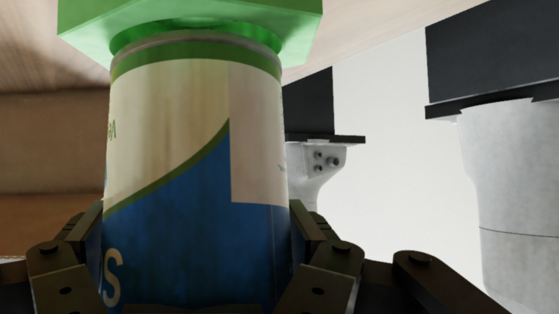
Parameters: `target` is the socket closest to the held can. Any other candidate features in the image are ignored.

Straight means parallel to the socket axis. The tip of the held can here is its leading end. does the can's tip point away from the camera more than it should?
yes
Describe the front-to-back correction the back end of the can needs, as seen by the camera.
Leaning away from the camera
